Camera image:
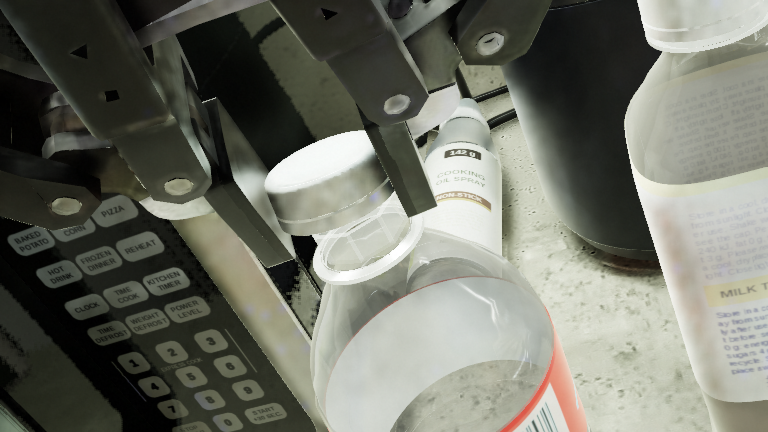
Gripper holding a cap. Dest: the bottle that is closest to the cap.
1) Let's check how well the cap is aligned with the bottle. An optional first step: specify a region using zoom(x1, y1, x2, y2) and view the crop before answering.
zoom(270, 100, 460, 290)
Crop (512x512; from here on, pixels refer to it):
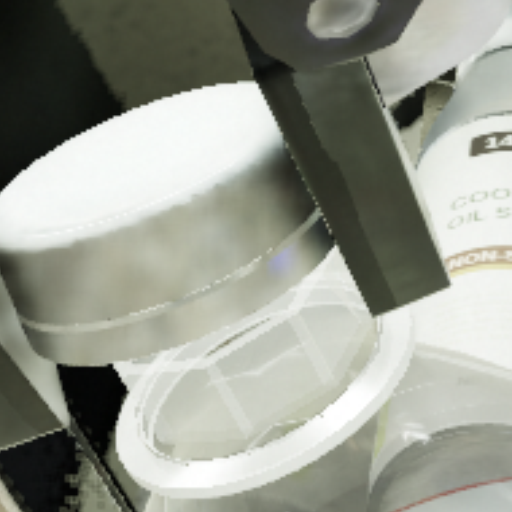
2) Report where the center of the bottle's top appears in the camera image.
[214, 290]
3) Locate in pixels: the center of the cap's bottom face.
[188, 277]
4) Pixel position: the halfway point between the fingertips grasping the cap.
[197, 280]
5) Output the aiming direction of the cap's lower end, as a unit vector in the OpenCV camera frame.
[0.36, 0.85, 0.39]
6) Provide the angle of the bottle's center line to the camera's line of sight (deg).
62°
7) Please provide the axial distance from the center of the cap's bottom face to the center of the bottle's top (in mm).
4.7 mm
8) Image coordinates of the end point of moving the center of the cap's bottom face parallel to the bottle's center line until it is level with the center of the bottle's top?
[212, 320]
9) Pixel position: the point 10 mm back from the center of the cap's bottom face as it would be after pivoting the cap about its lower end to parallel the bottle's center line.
[133, 181]
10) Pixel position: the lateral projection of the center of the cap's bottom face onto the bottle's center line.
[190, 247]
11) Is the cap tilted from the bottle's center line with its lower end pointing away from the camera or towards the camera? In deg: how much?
towards, 7°
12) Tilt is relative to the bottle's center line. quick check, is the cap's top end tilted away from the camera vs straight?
yes
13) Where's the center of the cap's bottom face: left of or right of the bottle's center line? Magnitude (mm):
left, 1.4 mm
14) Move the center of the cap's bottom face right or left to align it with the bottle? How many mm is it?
right, 1.4 mm
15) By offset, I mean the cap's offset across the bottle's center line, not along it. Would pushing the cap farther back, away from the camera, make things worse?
No
